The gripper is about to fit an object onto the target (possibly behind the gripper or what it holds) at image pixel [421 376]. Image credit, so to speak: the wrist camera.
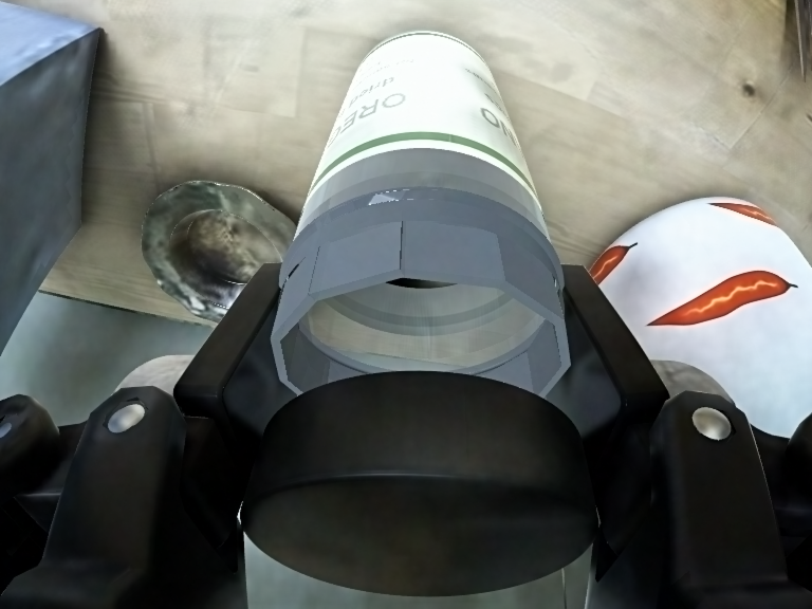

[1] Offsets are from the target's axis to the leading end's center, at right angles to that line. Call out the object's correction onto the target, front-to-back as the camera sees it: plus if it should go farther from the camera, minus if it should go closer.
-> -11.2 mm
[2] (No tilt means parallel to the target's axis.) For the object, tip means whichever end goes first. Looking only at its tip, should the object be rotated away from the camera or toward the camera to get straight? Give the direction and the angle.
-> Toward the camera, 13°
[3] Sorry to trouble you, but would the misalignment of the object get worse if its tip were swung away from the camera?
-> Yes
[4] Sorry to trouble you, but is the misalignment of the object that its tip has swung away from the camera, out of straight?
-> Yes
